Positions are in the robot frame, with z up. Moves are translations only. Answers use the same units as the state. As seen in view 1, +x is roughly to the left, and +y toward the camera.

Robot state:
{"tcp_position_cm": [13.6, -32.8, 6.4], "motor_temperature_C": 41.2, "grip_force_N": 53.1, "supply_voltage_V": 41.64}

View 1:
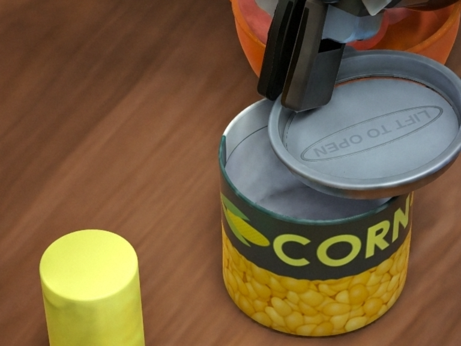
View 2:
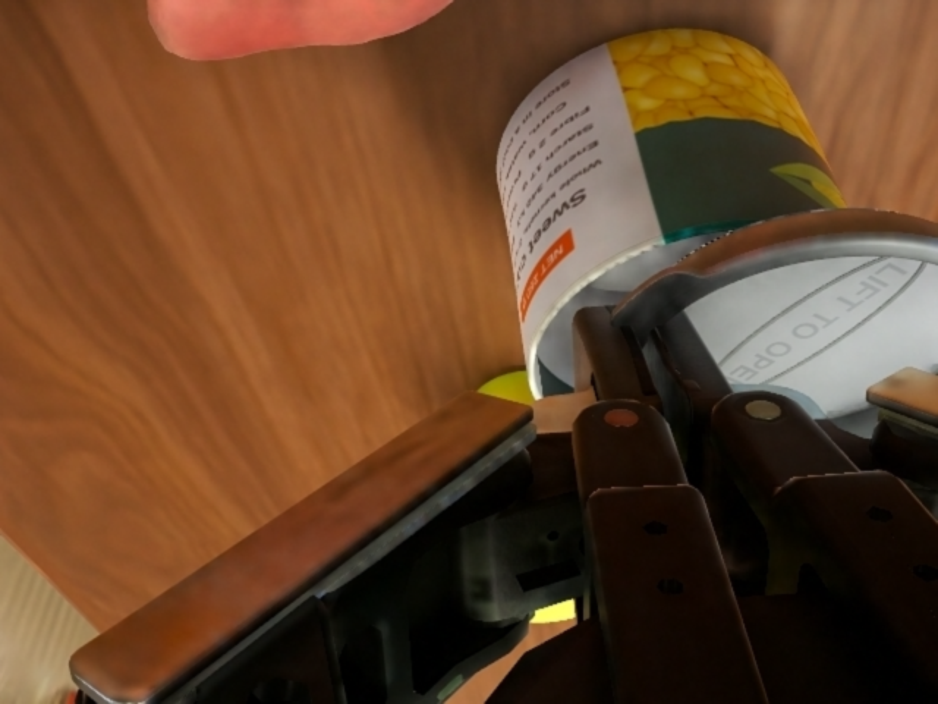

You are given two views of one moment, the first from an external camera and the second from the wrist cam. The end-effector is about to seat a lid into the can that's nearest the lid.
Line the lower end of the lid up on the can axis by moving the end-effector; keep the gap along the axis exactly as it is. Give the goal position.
[15.4, -32.8, 6.4]
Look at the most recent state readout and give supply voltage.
41.64 V
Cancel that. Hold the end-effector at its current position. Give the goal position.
[13.6, -32.8, 6.4]
